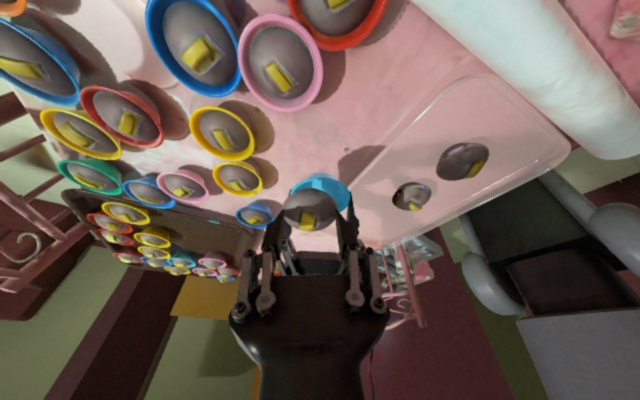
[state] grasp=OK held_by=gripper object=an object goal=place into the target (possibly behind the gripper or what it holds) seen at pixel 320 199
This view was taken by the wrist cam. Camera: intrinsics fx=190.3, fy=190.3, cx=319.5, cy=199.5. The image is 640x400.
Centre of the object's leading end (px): (310, 201)
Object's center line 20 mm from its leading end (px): (310, 212)
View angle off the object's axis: 39 degrees
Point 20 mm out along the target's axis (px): (319, 212)
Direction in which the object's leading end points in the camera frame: [-0.04, -0.63, 0.78]
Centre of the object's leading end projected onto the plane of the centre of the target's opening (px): (310, 195)
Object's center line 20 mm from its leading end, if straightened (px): (309, 215)

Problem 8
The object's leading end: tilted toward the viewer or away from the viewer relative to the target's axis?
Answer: Away

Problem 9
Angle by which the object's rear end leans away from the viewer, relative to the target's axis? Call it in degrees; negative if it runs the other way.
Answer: -13

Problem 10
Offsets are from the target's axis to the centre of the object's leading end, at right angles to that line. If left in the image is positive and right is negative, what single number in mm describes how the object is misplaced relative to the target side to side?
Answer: +12.0 mm

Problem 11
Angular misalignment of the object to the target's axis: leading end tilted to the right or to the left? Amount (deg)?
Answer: 3 degrees left

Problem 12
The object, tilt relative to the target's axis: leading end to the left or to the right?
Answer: Left

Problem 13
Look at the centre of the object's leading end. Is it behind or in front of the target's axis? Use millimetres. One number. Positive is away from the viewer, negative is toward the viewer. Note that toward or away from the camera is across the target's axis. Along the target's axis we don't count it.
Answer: -7.4

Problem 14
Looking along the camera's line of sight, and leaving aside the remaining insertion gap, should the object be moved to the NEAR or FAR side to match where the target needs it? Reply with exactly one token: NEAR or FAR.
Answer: FAR
